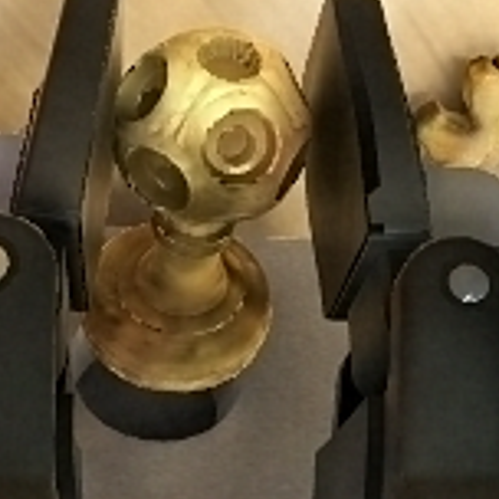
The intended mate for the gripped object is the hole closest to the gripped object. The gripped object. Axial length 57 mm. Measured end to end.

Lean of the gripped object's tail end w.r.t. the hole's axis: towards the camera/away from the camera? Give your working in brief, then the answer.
If it were straight, the gripped object would be seen about 26° from end-on
It's seen about 33° from end-on
Its tail end leans 33 - 26 = 7° away from the camera, so its leading end points towards the camera
Answer: Away

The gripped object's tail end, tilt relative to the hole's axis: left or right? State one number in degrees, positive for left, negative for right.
3
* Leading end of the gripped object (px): (173, 316)
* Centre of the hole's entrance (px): (159, 358)
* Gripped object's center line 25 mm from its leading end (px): (193, 227)
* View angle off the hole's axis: 23 degrees
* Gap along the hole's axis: 19.6 mm
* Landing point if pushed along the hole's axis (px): (160, 357)
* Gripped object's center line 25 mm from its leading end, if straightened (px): (196, 245)
